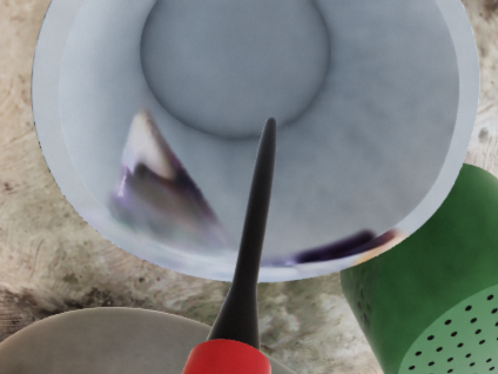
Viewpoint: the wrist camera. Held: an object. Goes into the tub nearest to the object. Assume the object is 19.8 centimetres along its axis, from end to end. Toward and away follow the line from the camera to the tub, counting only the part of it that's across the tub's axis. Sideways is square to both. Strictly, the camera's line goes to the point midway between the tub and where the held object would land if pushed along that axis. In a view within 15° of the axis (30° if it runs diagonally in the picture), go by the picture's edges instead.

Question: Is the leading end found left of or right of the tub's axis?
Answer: left
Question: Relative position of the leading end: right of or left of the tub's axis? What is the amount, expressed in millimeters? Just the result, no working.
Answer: 1.1 mm left
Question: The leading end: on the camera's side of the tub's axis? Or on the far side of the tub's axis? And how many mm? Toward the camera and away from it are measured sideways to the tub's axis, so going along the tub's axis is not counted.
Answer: 1.1 mm to the camera's side
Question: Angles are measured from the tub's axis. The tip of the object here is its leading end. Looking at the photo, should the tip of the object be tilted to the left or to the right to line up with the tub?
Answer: To the left.
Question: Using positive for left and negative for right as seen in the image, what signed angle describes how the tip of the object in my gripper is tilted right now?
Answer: -15°
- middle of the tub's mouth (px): [271, 113]
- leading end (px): [271, 119]
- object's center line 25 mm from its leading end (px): [268, 145]
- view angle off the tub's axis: 22°
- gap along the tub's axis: 9.7 mm
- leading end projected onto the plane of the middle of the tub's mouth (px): [268, 112]
